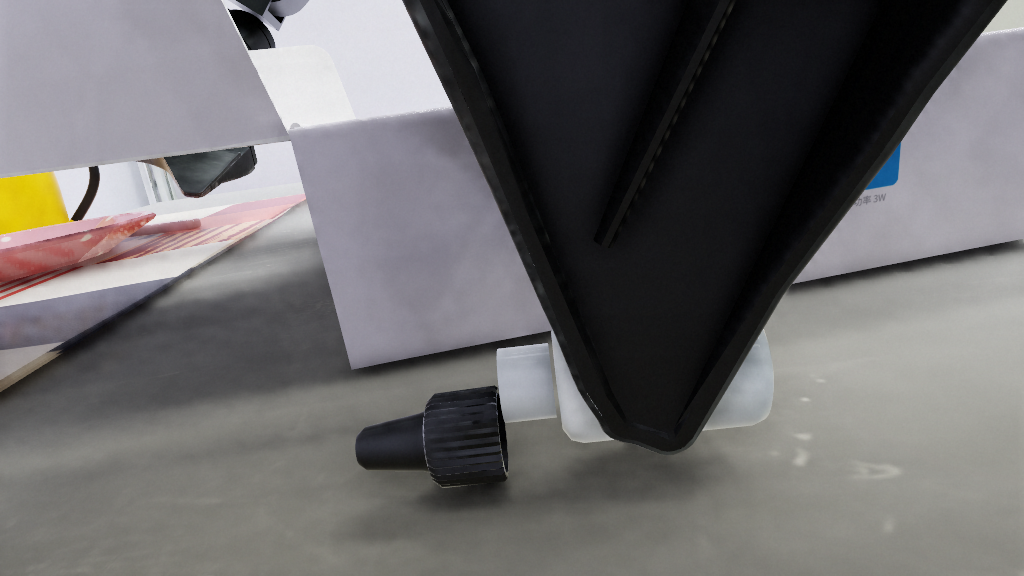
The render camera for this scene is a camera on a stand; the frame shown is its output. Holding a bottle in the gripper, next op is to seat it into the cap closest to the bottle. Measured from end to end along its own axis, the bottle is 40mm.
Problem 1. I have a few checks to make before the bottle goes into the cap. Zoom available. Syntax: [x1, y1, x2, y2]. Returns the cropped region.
[360, 230, 640, 510]
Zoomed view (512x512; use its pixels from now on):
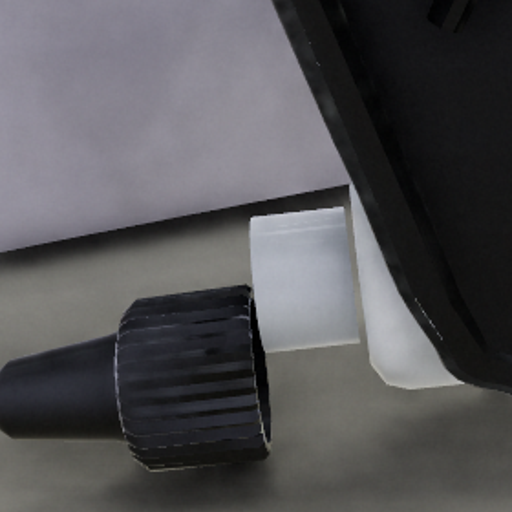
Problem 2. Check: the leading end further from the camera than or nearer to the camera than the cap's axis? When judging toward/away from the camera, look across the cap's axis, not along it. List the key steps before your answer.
Leading end at (259, 284), cap at (260, 369)
Gap along the axis ≈ 1.0 mm
Pushed straight in, it lands at (247, 285)
Its miss has a component of 3.1 px nearer to the camera
Scale that way ≈ 0.97 px/mm
Offset = 3.1 / 0.97 = 3.2 mm
Final answer: Nearer
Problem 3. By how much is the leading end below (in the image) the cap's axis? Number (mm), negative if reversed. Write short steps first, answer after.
Leading end at (259, 284), cap at (260, 369)
Gap along the axis ≈ 1.0 mm
Pushed straight in, it lands at (247, 285)
Its miss has a component of 84.2 px toward the top of the picture
Scale that way ≈ 11.46 px/mm
Offset = 84.2 / 11.46 = 7.3 mm
Final answer: -7.3
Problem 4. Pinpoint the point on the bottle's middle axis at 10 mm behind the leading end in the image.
(372, 271)
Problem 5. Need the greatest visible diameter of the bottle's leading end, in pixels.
135 px
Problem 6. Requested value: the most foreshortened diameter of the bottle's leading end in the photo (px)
11 px
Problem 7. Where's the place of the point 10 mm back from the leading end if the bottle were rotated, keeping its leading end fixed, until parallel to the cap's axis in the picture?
(371, 270)
